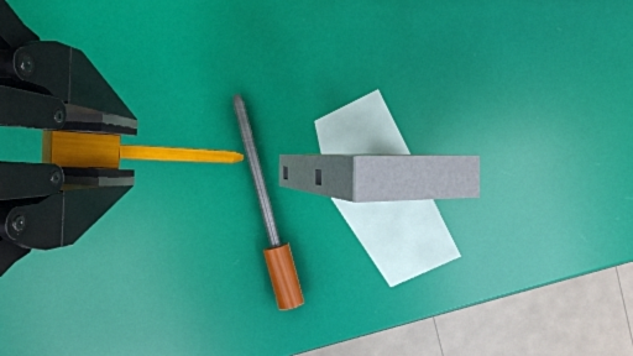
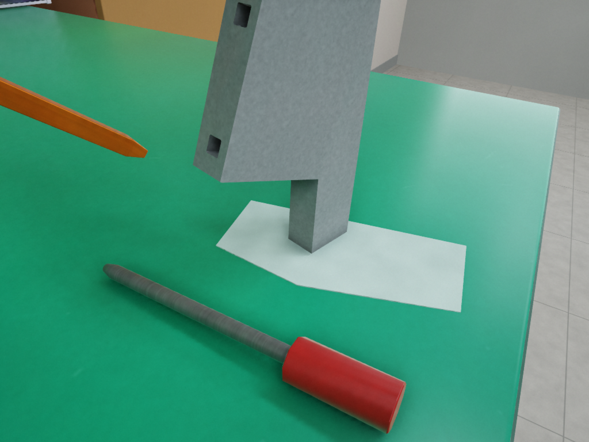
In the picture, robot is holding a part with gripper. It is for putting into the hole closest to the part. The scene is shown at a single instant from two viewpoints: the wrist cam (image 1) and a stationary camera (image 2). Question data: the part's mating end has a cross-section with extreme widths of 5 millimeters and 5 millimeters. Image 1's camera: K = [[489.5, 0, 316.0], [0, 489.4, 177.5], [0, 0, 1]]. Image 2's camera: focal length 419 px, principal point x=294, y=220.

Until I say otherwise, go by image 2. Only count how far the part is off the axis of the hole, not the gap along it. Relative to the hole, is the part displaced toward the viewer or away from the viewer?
Away from the viewer
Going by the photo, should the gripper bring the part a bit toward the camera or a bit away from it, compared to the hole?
A bit toward the camera, 8.1 mm.
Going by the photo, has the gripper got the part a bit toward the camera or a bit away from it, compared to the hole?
A bit away from the camera, 8.1 mm.
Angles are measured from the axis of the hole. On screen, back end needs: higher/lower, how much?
Lower, 20°
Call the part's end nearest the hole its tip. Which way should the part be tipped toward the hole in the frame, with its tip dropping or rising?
rising
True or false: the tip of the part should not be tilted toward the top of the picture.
False
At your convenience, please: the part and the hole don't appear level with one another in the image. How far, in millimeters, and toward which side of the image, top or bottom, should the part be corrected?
Toward the top, 2.7 mm
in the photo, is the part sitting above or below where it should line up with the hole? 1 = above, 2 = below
2
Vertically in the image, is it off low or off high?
Low
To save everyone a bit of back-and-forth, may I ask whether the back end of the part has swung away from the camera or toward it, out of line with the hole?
Toward
